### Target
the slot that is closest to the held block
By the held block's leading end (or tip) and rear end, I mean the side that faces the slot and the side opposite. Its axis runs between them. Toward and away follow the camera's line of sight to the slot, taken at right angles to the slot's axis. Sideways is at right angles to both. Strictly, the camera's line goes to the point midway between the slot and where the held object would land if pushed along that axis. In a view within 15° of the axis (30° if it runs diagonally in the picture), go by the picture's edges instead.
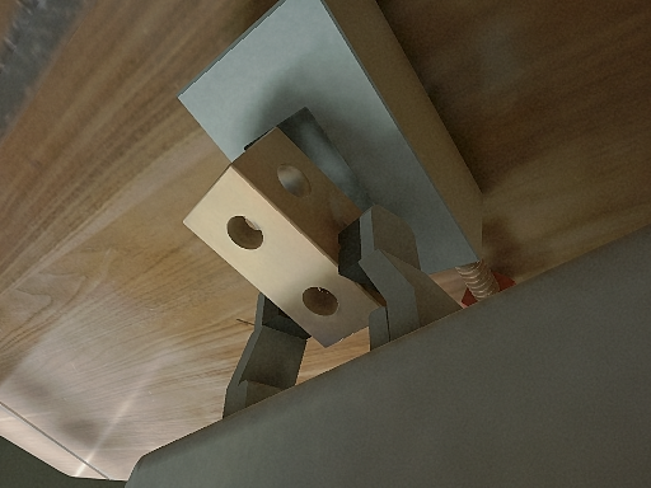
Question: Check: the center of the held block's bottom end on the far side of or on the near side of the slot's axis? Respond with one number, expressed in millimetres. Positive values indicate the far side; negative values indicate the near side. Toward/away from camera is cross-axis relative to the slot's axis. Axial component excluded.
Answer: +2.2

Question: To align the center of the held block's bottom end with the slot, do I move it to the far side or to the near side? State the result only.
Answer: Near side

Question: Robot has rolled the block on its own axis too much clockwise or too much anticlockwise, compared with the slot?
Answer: anticlockwise

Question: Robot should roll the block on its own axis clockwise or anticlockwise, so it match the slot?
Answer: clockwise

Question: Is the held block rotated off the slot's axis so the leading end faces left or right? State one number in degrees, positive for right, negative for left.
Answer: +3

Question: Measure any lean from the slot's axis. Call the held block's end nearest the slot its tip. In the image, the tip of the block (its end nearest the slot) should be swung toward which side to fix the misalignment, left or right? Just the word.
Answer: left

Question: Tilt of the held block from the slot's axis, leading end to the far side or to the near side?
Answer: Far side

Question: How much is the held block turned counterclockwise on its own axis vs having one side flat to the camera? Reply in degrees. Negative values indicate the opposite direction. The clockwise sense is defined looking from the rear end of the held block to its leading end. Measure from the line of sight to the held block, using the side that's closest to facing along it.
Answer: -14

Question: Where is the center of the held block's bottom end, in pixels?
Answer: [316, 216]

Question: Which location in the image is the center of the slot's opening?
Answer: [325, 199]

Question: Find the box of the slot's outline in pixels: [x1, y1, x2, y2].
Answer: [242, 105, 405, 269]

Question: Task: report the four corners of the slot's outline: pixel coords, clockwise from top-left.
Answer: [242, 147], [306, 105], [405, 247], [340, 269]

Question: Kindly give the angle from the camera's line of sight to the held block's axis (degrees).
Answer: 37

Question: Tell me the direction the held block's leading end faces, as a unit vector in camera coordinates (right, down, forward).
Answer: [0.31, -0.56, 0.77]

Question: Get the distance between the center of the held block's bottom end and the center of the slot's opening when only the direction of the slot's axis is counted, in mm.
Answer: 8.2

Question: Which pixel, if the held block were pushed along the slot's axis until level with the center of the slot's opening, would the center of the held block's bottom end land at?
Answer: [323, 203]

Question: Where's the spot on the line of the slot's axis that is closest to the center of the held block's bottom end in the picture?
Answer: [319, 212]
